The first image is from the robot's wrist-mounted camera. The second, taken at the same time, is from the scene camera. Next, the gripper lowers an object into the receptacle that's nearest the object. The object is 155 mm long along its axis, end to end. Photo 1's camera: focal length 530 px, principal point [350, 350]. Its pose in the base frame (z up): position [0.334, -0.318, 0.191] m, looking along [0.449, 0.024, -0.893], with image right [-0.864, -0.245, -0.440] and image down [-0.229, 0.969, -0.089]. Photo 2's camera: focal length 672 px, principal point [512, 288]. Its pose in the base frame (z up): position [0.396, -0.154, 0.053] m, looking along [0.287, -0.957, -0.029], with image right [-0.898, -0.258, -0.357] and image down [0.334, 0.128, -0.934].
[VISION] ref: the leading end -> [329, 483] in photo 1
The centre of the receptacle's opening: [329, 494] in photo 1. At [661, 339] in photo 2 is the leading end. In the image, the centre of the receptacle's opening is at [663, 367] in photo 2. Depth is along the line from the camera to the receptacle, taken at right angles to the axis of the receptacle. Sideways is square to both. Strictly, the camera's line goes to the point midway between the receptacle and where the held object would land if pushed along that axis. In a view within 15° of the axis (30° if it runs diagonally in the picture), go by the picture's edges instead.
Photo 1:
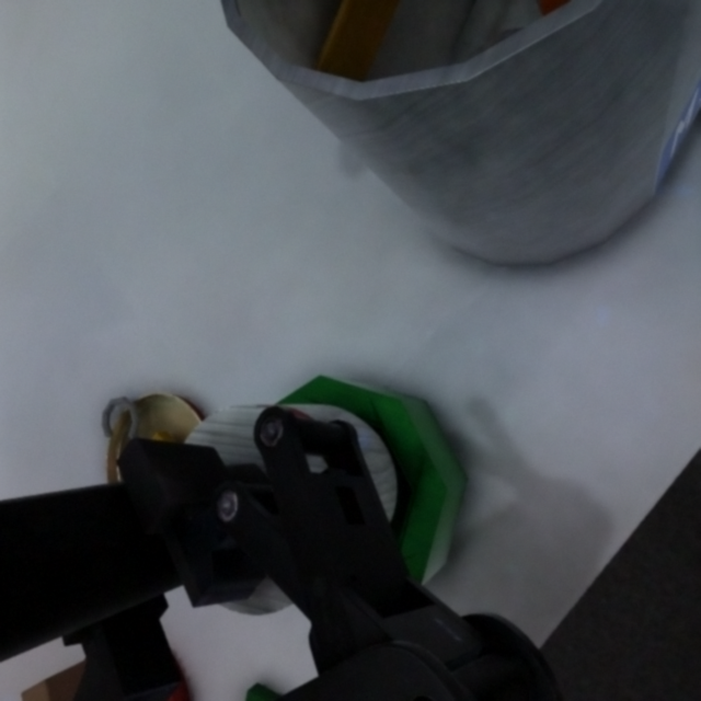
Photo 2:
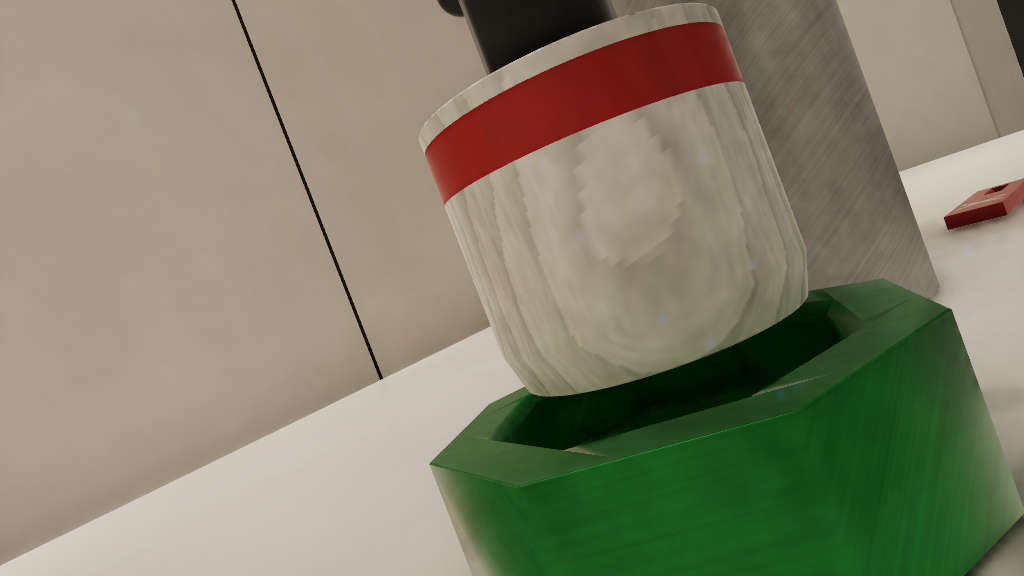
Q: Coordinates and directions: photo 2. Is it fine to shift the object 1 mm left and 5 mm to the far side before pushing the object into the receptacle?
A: Not yet. That move goes the wrong way. Shift the object 1 mm left and 5 mm to the near side. Then slide it straight in.
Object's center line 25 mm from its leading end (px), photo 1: [288, 494]
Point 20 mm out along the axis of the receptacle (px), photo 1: [298, 504]
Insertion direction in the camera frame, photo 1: [0.44, 0.09, 0.89]
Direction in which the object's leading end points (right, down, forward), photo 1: [0.44, 0.09, 0.89]
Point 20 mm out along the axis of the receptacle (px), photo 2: [620, 253]
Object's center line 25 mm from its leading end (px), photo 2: [608, 202]
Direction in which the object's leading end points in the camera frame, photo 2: [0.36, 0.93, 0.03]
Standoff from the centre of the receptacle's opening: 4 mm
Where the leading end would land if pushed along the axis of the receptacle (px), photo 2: [668, 359]
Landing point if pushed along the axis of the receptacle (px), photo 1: [334, 481]

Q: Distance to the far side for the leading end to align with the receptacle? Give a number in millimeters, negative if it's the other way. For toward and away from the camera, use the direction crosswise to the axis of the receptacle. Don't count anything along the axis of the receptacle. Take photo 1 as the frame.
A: +3
